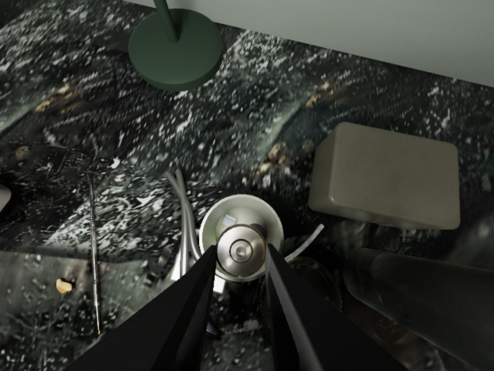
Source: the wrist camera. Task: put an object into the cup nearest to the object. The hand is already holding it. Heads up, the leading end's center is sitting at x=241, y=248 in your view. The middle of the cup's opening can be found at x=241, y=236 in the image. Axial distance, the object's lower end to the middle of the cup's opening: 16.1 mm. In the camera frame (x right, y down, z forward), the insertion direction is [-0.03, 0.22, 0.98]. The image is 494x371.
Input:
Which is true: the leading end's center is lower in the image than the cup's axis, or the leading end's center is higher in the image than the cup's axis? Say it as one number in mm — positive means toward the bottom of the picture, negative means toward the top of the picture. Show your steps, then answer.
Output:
Leading end at x=241, y=248, cup at x=241, y=236
Gap along the axis ≈ 16.1 mm
Pushed straight in, it lands at x=241, y=246
Its miss has a component of 10.4 px toward the bottom of the picture
Scale that way ≈ 1.48 px/mm
Offset = 10.4 / 1.48 = 7.0 mm
Final answer: 7.0
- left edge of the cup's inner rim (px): x=201, y=236
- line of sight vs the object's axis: 11°
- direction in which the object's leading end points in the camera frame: [-0.02, 0.12, 0.99]
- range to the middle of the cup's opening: 13.9 cm
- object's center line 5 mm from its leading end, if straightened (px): x=241, y=249
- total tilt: 6°
